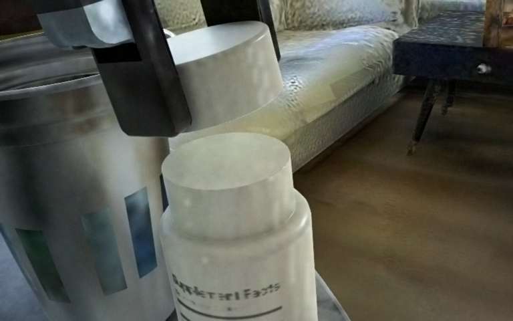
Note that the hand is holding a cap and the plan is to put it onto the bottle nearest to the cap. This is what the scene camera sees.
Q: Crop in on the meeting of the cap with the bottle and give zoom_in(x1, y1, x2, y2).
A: zoom_in(60, 0, 330, 270)
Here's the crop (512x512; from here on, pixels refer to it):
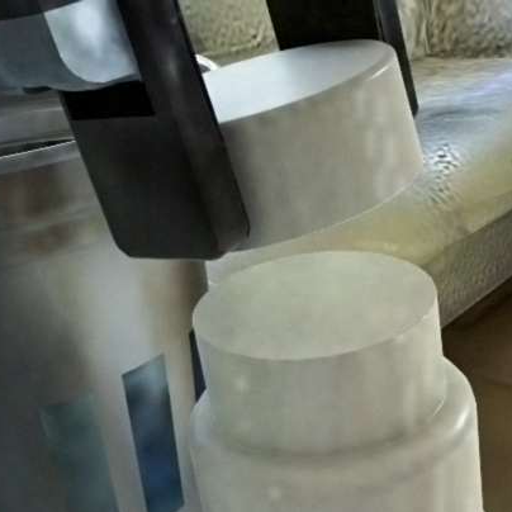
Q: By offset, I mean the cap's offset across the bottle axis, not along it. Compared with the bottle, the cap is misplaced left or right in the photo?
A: Left
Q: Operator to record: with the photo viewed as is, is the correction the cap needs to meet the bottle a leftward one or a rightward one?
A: Rightward
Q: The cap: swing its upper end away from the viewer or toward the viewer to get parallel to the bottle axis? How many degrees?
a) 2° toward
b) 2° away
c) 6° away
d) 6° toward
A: a
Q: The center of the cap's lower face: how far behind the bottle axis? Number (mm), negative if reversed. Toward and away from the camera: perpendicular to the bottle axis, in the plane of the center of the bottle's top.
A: 0.8
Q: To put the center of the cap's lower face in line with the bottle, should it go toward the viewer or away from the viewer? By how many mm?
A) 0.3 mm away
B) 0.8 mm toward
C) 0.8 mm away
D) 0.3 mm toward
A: B
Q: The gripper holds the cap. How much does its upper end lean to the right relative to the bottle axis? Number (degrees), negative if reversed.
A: -9
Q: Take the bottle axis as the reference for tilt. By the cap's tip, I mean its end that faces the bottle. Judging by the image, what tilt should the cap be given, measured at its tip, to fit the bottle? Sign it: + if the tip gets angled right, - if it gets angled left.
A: -9°
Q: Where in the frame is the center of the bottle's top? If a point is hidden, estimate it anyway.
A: x=313, y=298
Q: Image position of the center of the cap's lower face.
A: x=284, y=194
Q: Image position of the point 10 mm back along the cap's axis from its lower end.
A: x=266, y=136
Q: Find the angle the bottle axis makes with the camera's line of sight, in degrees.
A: 65
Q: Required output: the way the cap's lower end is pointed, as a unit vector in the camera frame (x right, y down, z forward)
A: [0.25, 0.88, 0.41]
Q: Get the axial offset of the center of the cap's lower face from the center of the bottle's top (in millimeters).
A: 18.8
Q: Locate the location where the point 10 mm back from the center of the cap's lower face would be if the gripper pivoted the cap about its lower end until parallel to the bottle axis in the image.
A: x=275, y=134
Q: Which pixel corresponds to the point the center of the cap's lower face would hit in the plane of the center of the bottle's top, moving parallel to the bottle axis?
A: x=299, y=299
